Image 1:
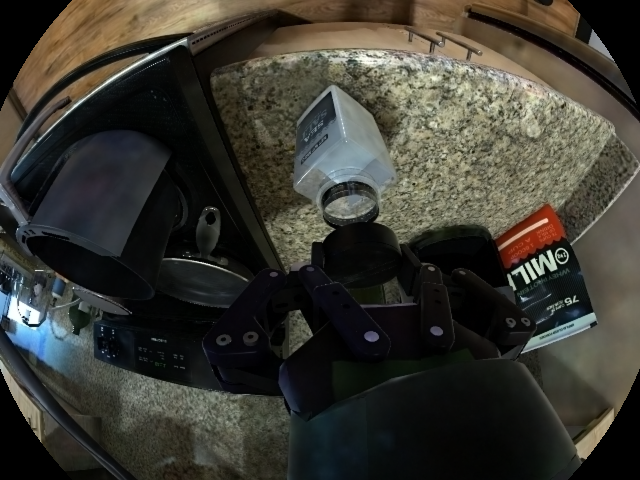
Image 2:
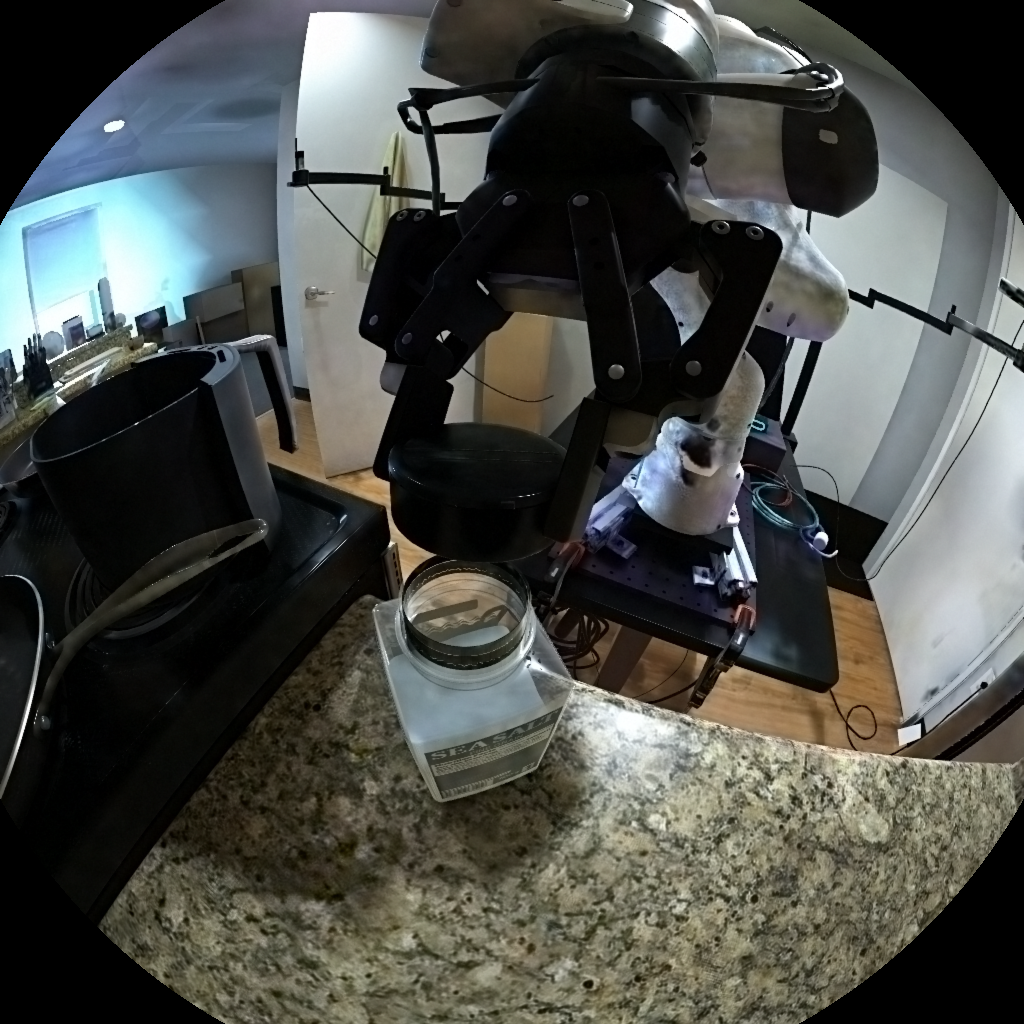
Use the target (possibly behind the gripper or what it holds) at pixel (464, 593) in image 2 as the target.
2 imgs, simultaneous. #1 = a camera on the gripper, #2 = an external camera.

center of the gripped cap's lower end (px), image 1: [359, 248]
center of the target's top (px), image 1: [351, 214]
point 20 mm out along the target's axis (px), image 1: [354, 235]
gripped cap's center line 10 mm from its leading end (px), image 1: [361, 259]
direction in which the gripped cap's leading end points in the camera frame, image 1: [-0.01, -0.78, 0.63]
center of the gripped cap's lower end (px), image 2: [479, 508]
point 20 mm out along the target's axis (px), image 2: [464, 554]
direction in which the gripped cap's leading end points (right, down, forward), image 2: [-0.10, 0.85, 0.52]
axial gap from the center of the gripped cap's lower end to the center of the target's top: 35.2 mm
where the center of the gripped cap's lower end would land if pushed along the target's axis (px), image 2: [477, 583]
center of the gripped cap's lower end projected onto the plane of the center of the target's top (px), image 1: [354, 209]
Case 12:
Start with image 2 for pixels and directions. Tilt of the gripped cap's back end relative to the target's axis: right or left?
right
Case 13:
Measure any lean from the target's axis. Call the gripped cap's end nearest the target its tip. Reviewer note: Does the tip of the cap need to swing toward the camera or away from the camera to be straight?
The tip needs to swing 6° away from the camera.
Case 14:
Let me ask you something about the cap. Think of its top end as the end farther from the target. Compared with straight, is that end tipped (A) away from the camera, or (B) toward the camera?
A
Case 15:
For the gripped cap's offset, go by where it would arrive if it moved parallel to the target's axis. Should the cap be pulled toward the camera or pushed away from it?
pulled
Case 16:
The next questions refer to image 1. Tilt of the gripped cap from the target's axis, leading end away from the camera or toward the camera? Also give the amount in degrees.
away, 7 degrees
